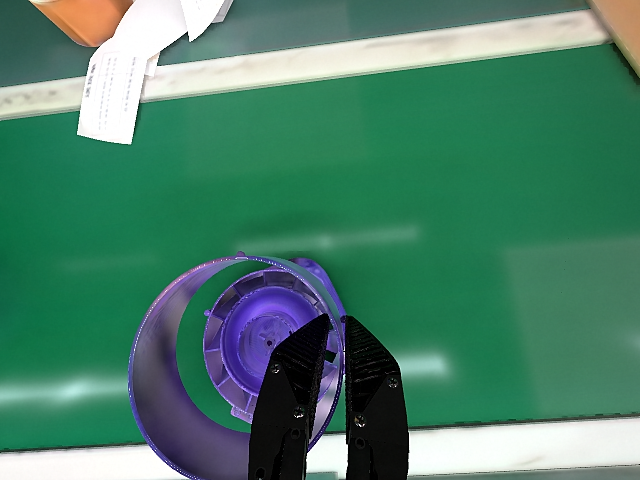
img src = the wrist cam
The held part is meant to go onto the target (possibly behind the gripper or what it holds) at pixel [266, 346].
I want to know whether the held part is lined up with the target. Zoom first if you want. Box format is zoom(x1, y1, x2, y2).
zoom(80, 160, 400, 480)
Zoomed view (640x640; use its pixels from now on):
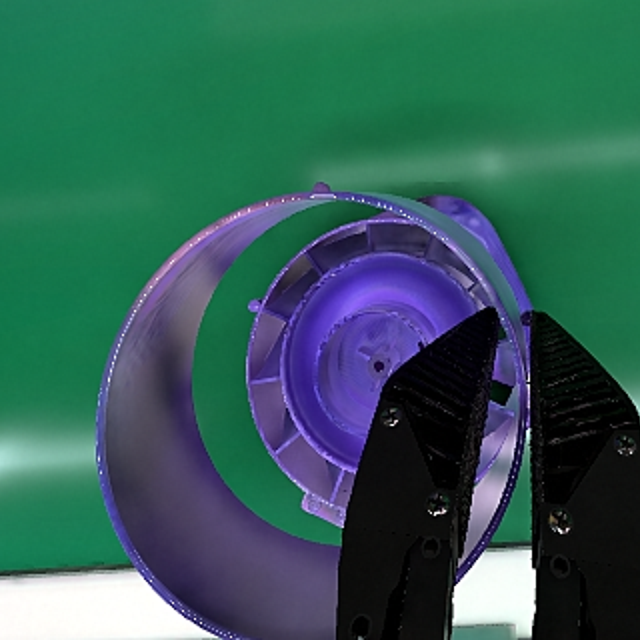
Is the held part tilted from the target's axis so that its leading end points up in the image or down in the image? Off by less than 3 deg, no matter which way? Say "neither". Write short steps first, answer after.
Leading end at [357, 361]
30 mm back along its center line: [333, 385]
If it were straight, that would be at [326, 385]
The difference has a component of 0.7 px up in the image
At about 3.42 px/mm, that's 0.7 / 3.42 = 0.2 mm
Its tail end leans asin(0.2 / 30) = 0° that way
Answer: neither
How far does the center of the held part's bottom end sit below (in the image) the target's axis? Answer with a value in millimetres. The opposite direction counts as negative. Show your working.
Leading end at [357, 361], target at [372, 372]
Gap along the axis ≈ 17.1 mm
Pushed straight on, it lands at [370, 351]
Its miss has a component of 21.1 px up in the image
Scale that way ≈ 2.6 px/mm
Offset = 21.1 / 2.6 = 8.1 mm
Answer: -8.1
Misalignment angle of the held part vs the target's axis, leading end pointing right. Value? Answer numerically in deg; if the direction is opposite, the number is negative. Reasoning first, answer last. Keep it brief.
Leading end at [357, 361]
30 mm back along its center line: [333, 385]
If it were straight, that would be at [326, 385]
The difference has a component of 6.5 px right
At about 3.14 px/mm, that's 6.5 / 3.14 = 2.1 mm
Its tail end leans asin(2.1 / 30) = 4° that way, so its leading end points left
Answer: -4
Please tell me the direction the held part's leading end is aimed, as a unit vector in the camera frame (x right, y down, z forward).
[0.00, 0.17, 0.99]
